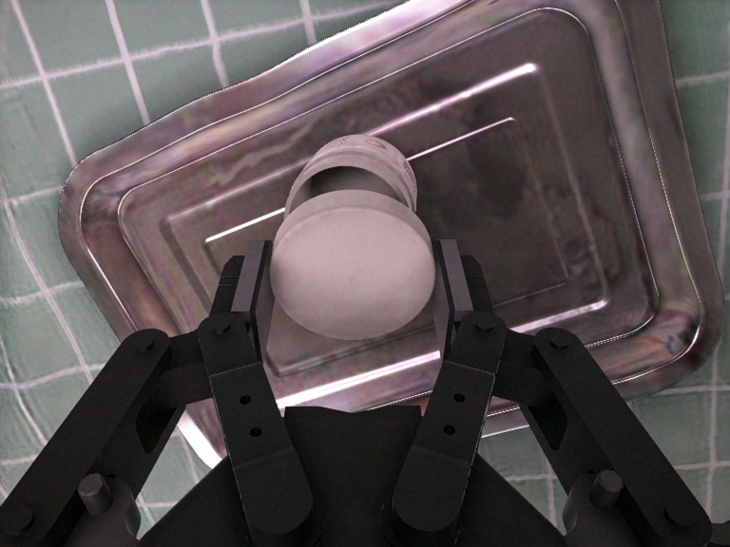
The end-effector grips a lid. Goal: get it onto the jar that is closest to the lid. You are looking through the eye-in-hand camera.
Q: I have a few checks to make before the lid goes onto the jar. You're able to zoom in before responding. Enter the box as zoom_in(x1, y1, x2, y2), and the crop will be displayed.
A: zoom_in(220, 90, 540, 410)
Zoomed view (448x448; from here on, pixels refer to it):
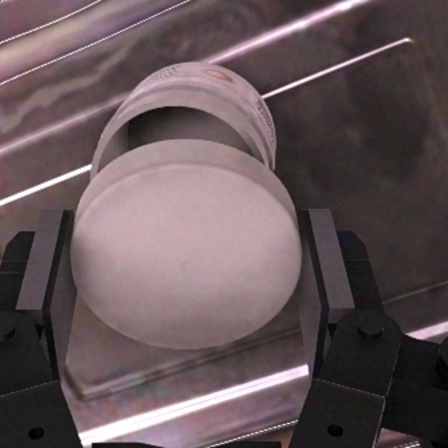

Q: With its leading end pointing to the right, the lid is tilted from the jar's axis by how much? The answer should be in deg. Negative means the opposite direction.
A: -10

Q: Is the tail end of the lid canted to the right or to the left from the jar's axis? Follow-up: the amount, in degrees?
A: 10° right

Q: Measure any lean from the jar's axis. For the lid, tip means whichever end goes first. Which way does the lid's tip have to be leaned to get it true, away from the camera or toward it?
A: Away

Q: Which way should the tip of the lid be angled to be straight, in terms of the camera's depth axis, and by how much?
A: Away from the camera, 11°

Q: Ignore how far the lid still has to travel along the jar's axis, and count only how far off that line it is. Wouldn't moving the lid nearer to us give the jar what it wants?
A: Yes
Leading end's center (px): (186, 236)
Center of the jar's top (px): (178, 187)
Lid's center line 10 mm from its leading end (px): (186, 262)
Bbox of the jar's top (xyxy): [90, 99, 267, 268]
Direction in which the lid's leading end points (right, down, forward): [-0.01, -0.60, 0.80]

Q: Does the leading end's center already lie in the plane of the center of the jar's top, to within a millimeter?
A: No
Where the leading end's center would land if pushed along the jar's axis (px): (194, 211)
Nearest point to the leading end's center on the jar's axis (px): (169, 211)
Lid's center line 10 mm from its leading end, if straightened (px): (181, 253)
